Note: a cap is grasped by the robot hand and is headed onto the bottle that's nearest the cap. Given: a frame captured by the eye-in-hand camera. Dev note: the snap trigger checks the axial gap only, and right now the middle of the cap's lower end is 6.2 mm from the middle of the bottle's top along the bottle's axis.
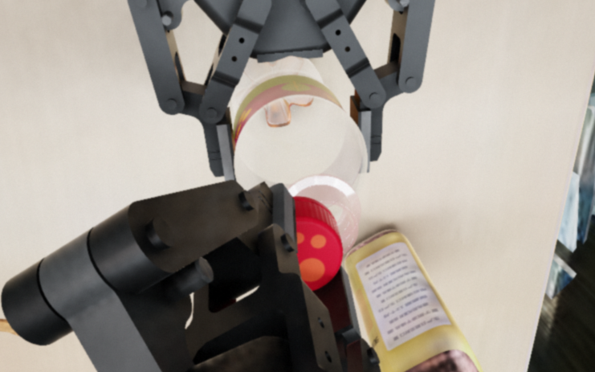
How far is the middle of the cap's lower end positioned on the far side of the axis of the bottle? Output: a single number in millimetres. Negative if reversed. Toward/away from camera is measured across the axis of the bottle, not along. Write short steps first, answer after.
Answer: Leading end at (296, 234), bottle at (325, 232)
Gap along the axis ≈ 6.2 mm
Pushed straight on, it lands at (294, 226)
Its miss has a component of 12.9 px towards the camera
Scale that way ≈ 2.47 px/mm
Offset = 12.9 / 2.47 = 5.2 mm
=> -5.2

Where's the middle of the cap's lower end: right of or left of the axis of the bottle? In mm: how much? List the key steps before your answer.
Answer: Leading end at (296, 234), bottle at (325, 232)
Gap along the axis ≈ 6.2 mm
Pushed straight on, it lands at (294, 226)
Its miss has a component of 28.3 px left
Scale that way ≈ 2.78 px/mm
Offset = 28.3 / 2.78 = 10.2 mm
=> Left, 10.2 mm

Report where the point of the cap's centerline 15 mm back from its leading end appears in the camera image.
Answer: (299, 256)

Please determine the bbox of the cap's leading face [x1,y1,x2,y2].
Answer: [253, 195, 337, 271]

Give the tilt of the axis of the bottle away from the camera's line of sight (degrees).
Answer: 28°
